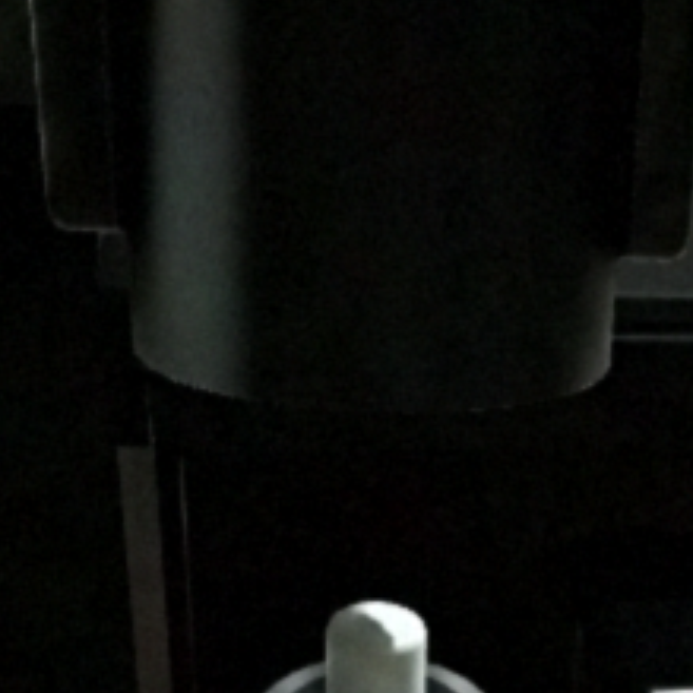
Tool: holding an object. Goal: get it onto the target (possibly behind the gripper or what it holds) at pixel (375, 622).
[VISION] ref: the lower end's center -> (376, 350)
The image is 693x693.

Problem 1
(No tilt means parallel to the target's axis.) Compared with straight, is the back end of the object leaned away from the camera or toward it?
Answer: Away from the camera
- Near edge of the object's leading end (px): (376, 413)
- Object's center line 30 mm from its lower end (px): (376, 57)
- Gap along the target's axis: 34 mm
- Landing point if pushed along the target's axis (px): (375, 621)
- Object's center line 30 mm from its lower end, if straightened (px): (376, 65)
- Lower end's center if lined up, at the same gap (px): (376, 351)
